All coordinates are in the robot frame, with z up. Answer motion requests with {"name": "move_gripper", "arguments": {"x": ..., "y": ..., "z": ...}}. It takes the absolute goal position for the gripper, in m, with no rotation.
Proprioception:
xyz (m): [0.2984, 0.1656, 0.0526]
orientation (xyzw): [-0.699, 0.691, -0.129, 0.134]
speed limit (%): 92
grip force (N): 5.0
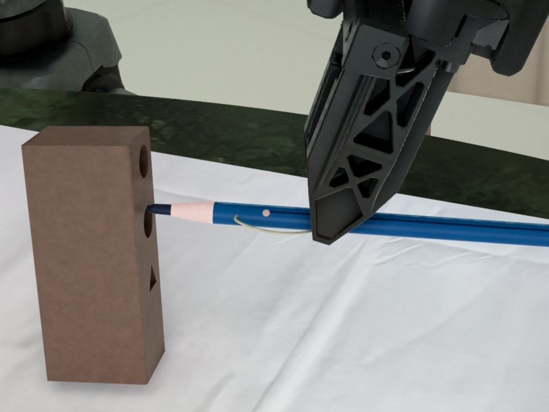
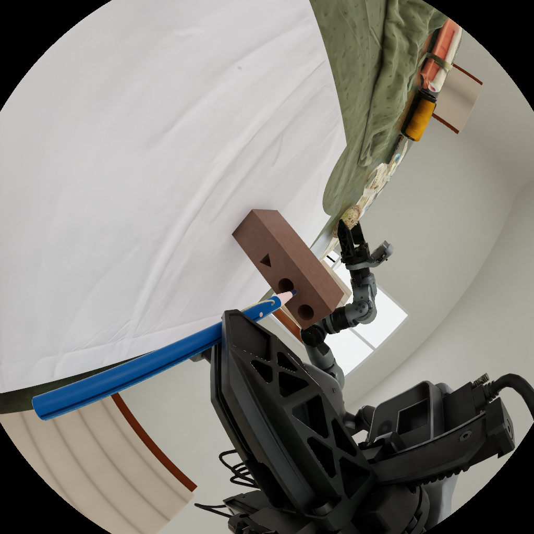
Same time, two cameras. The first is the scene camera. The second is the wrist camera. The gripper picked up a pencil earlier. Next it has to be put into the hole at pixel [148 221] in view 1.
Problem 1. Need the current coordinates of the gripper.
[0.2984, 0.1656, 0.0526]
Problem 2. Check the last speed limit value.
92%
